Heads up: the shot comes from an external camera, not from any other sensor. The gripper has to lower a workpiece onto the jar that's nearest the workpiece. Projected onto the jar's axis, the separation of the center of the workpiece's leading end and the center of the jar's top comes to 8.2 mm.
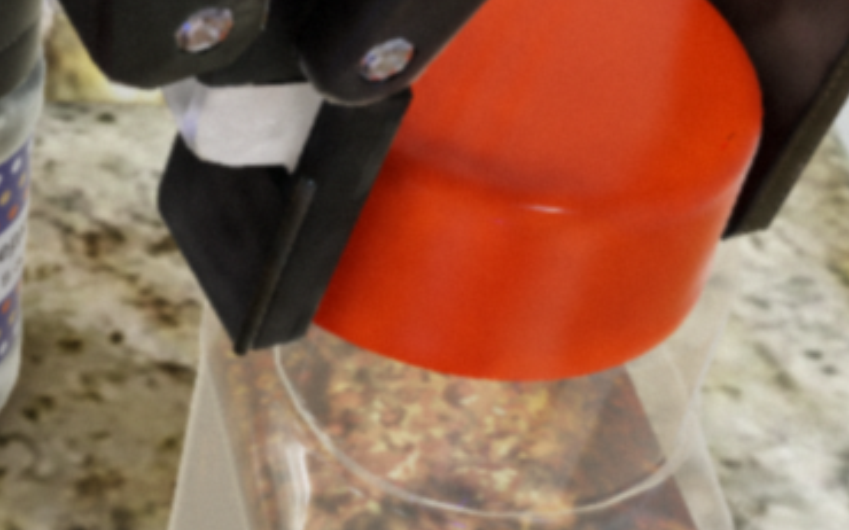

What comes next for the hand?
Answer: Tilt the workpiece's top 3 degrees left, pivoting on its leading end. Shift the workpiece 8.2 mm right and 9.0 mm away from the camera. Then guide it straight on.
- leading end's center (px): [455, 192]
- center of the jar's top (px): [525, 216]
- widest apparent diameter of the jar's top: 448 px
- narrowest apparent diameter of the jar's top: 289 px
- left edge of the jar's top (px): [308, 158]
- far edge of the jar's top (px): [557, 86]
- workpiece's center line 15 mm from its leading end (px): [490, 83]
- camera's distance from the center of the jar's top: 23.9 cm
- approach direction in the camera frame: [-0.20, 0.75, 0.63]
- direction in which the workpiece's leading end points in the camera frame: [-0.25, 0.75, 0.61]
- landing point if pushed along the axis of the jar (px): [441, 247]
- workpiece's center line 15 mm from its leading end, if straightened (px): [482, 84]
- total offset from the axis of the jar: 12.1 mm
